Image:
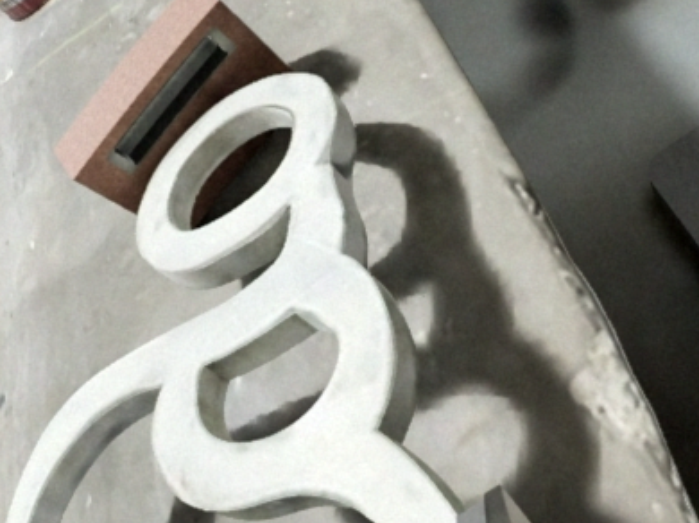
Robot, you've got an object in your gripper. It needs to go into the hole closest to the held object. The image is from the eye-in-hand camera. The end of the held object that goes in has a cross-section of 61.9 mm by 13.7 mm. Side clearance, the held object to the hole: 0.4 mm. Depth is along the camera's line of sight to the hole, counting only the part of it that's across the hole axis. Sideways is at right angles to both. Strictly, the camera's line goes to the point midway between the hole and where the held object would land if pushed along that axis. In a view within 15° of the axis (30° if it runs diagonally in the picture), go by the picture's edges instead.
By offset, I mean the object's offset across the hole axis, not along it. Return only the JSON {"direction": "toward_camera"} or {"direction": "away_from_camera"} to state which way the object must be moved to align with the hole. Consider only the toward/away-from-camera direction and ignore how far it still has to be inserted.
{"direction": "toward_camera"}
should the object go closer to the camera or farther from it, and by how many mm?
closer to the camera, 19.5 mm
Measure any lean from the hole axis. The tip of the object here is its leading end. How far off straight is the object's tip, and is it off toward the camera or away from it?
10°, away from the camera
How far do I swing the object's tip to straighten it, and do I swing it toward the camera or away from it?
10°, toward the camera
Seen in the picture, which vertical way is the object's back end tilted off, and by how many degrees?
Down, 19°
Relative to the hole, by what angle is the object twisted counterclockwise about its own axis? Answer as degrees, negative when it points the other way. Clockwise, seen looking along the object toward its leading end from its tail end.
-2
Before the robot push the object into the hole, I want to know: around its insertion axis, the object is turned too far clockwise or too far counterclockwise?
Too far clockwise
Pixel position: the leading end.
(219, 118)
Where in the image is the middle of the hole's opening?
(170, 101)
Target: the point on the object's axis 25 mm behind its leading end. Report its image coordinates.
(226, 150)
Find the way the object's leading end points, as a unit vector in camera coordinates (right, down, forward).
[-0.28, -0.74, 0.61]
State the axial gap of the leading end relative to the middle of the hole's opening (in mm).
9.0 mm
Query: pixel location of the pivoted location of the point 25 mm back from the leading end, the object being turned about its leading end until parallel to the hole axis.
(247, 142)
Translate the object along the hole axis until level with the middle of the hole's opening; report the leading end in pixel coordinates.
(210, 110)
